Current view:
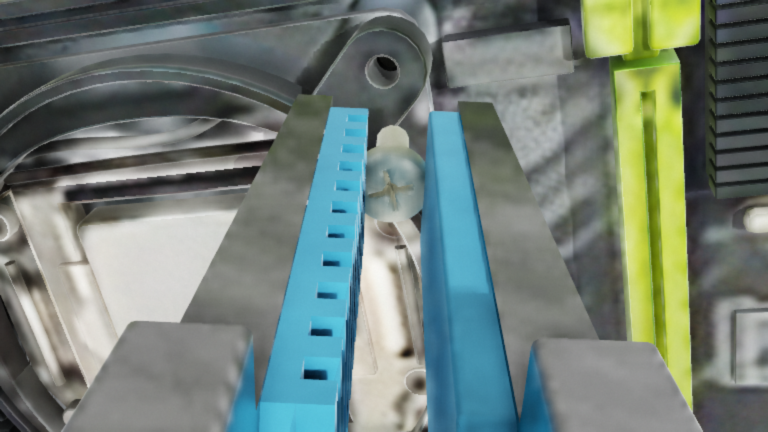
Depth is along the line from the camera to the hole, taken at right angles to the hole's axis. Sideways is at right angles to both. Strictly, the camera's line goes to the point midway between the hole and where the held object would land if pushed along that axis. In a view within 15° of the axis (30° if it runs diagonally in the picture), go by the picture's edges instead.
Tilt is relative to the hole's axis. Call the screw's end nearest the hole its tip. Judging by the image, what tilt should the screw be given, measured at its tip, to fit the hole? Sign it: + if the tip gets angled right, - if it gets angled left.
6.8°

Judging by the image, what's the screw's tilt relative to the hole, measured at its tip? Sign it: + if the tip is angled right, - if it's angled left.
-6.8°

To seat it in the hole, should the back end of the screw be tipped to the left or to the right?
left

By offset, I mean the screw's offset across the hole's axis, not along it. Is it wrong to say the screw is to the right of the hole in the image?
No

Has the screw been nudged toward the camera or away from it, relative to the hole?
Away from it

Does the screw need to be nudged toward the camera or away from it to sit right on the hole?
Toward it

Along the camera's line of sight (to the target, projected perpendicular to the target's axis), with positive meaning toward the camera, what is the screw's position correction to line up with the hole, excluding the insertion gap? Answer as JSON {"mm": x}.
{"mm": 3.0}

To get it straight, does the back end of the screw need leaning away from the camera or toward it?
Away from the camera
